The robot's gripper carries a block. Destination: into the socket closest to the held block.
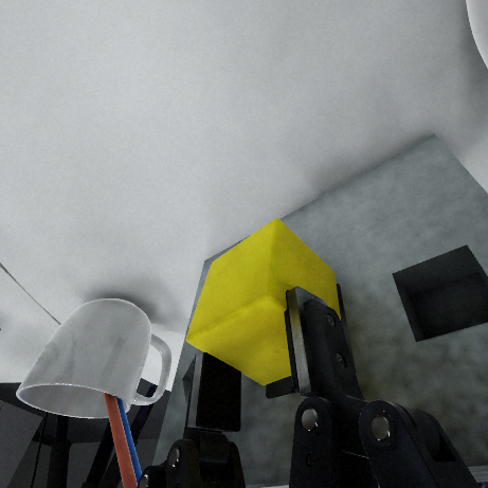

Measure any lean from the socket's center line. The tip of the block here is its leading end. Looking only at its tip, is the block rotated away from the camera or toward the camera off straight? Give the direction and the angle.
Toward the camera, 8.0°
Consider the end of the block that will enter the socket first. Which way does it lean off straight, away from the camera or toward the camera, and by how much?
Toward the camera, 8.0°
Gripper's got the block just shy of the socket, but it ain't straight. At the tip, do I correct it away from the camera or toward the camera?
Away
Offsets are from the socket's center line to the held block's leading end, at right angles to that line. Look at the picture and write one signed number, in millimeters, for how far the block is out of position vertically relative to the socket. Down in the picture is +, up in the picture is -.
-3.9 mm
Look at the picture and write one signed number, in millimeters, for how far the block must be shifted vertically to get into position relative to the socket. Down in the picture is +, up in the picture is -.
+3.9 mm
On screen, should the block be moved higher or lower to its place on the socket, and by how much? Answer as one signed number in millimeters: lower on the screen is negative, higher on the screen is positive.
-3.9 mm
